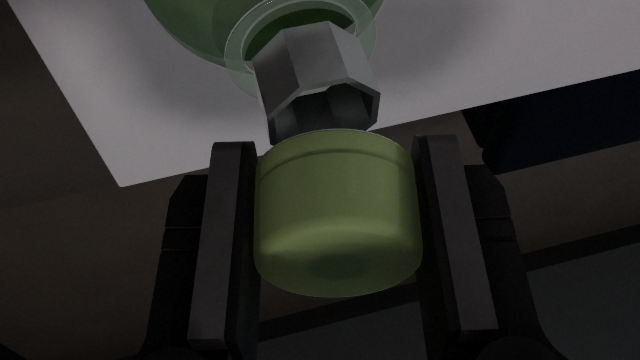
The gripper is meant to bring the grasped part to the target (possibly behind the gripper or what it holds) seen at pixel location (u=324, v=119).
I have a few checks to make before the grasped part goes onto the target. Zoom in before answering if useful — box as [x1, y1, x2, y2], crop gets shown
[170, 0, 520, 350]
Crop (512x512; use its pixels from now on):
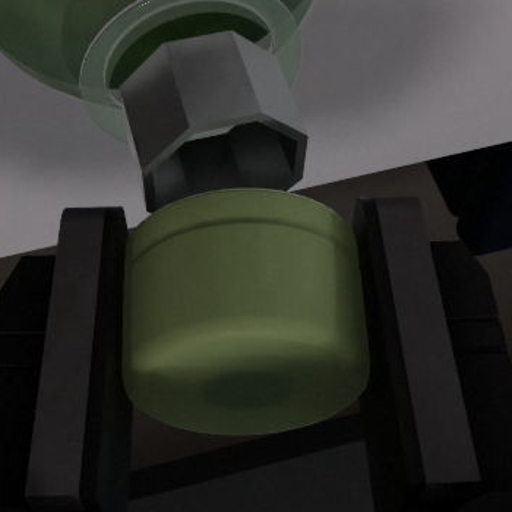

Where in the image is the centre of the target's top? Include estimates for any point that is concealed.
[225, 174]

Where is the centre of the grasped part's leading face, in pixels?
[240, 259]

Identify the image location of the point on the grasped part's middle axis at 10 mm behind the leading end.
[243, 329]

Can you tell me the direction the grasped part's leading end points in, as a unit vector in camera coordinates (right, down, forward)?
[-0.03, -0.84, 0.55]

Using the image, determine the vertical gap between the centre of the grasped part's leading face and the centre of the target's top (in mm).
13

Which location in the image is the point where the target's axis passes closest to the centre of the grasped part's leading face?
[253, 257]

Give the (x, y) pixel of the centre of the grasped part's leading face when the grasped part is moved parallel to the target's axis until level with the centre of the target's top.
[213, 176]

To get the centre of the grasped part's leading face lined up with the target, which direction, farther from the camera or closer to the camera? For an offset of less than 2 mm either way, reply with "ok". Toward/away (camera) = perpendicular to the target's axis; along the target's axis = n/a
ok

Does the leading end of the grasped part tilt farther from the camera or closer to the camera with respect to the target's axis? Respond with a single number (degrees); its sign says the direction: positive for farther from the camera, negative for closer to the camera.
4

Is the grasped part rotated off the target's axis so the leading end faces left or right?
Right

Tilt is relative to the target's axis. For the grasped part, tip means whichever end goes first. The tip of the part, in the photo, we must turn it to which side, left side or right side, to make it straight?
left

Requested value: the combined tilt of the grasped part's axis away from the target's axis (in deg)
13
